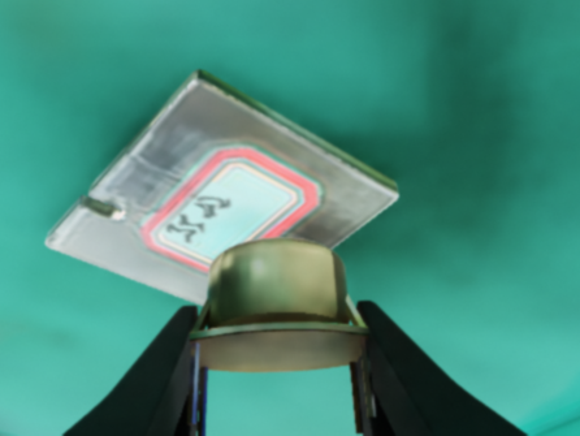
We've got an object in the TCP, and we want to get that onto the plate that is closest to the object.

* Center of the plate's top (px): (216, 222)
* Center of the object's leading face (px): (276, 260)
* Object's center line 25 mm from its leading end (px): (280, 399)
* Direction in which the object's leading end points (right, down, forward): [-0.04, -0.81, 0.59]
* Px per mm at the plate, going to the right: 4.8
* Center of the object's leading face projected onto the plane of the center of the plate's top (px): (276, 219)
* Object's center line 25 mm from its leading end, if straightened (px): (277, 388)
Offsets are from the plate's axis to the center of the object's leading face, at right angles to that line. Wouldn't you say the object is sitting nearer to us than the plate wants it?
Yes
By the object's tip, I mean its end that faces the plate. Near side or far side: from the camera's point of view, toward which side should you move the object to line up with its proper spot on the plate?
Far side
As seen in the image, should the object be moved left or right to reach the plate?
Left
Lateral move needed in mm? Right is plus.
-12 mm
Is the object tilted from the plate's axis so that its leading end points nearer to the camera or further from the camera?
Nearer
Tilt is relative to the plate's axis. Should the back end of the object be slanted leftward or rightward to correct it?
It should be slanted leftward.
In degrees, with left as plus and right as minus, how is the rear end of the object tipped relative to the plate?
-2°
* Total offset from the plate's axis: 13 mm
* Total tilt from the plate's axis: 13°
